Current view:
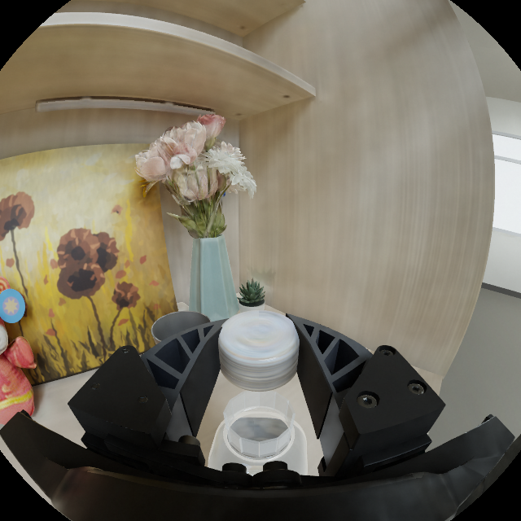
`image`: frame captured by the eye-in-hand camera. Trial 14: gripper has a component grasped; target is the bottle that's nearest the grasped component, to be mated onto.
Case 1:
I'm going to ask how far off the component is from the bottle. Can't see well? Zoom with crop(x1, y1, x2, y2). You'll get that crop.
crop(170, 330, 340, 500)
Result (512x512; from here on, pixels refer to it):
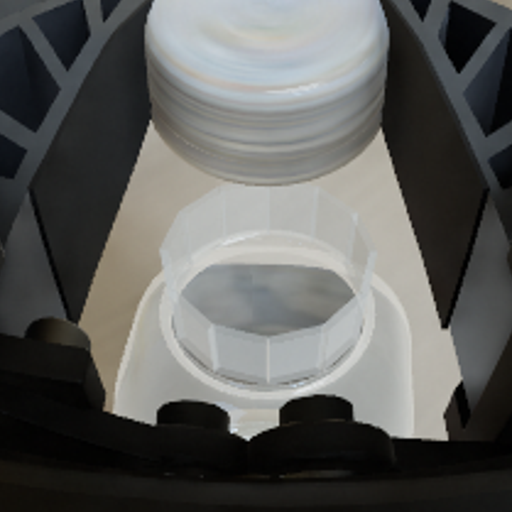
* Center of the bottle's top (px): [268, 254]
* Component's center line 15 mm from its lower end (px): [267, 31]
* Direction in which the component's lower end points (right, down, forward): [0.00, 0.94, 0.35]
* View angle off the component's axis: 43°
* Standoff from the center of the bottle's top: 17.1 mm
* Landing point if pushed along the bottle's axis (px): [267, 159]
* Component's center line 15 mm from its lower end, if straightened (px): [267, 27]
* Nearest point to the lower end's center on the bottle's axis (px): [268, 192]
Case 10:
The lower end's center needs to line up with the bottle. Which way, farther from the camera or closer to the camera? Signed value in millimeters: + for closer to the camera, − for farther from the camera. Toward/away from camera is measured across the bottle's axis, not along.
22.4
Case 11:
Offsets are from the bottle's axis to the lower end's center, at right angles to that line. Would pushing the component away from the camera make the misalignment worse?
Yes
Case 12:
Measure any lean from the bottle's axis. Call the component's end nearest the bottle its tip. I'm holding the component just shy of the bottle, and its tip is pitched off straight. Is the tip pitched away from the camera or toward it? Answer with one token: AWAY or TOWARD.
AWAY
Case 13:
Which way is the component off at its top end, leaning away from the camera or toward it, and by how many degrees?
Toward the camera, 5°
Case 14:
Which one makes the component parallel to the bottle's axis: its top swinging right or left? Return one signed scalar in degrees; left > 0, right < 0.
0
